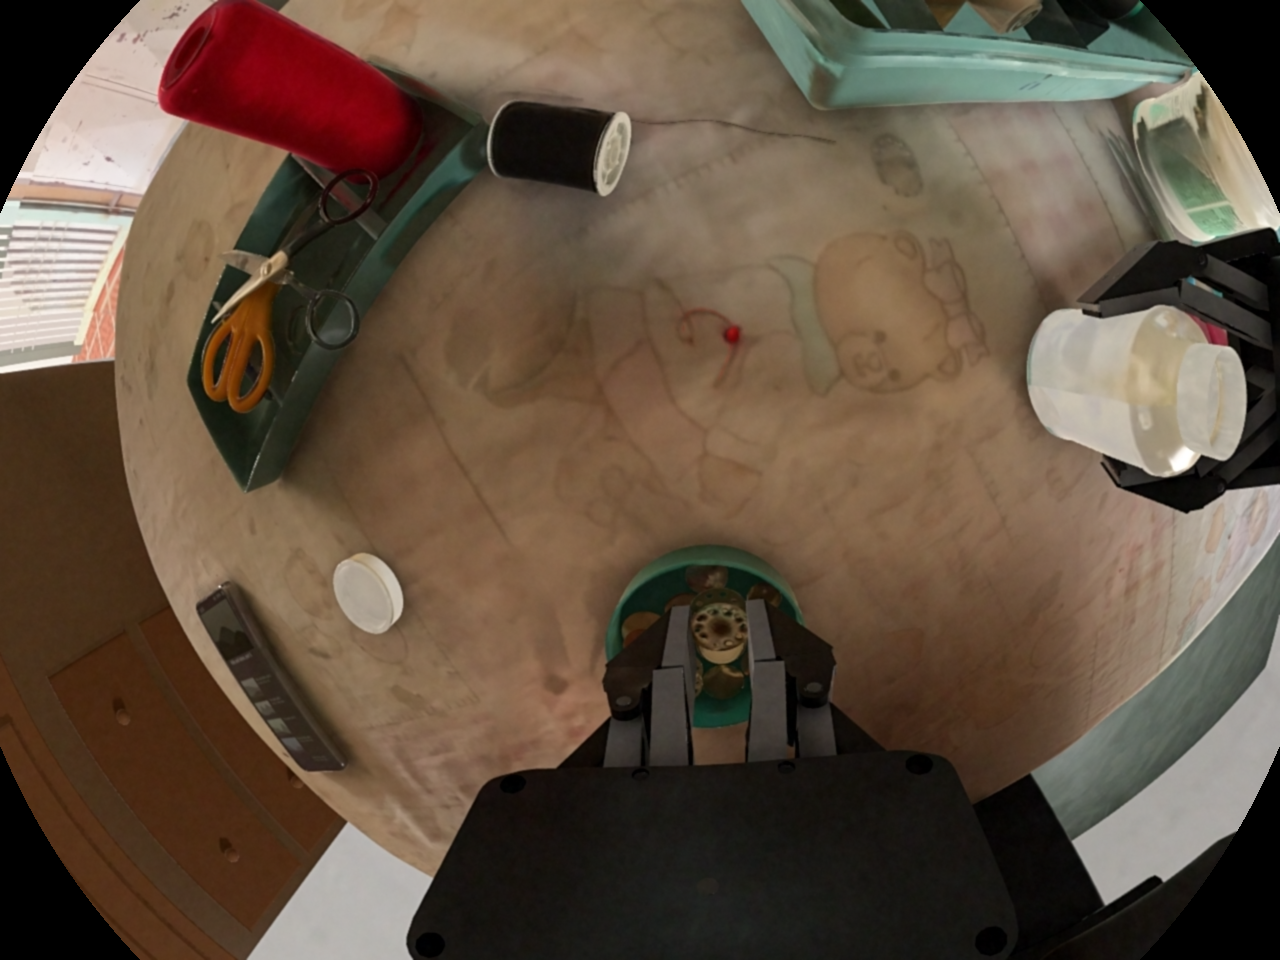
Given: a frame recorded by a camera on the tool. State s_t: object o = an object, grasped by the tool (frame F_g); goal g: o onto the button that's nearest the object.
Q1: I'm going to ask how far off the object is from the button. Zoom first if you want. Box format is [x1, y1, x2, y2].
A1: [660, 540, 780, 660]
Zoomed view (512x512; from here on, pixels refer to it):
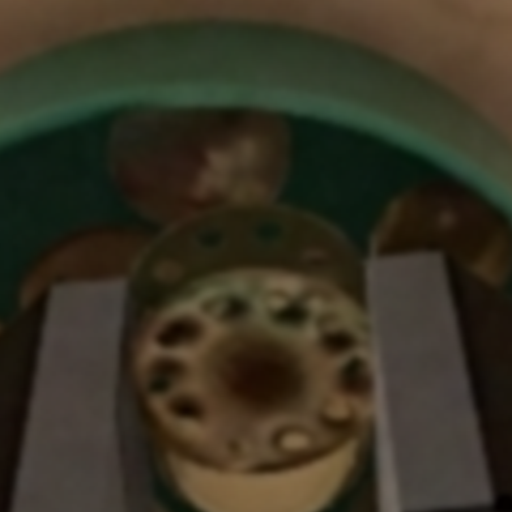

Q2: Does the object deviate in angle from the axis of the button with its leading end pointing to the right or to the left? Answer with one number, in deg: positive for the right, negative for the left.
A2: 0

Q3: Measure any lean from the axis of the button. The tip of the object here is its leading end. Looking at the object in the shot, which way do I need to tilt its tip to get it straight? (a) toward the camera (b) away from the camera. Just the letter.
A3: b

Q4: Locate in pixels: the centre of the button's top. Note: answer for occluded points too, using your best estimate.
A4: (199, 157)

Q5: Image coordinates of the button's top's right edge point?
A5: (291, 155)

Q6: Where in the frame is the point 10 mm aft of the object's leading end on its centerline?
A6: (251, 373)

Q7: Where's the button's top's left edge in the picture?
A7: (106, 158)

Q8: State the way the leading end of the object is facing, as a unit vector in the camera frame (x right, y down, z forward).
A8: [0.12, -0.33, 0.94]

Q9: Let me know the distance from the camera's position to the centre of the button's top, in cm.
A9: 20.0 cm

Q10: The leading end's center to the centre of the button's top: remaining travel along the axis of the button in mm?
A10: 29.9 mm

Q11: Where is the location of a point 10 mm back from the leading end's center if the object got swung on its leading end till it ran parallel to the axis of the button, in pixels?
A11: (250, 364)

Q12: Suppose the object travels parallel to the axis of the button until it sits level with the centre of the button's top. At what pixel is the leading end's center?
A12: (245, 151)

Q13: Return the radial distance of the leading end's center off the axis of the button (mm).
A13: 4.5
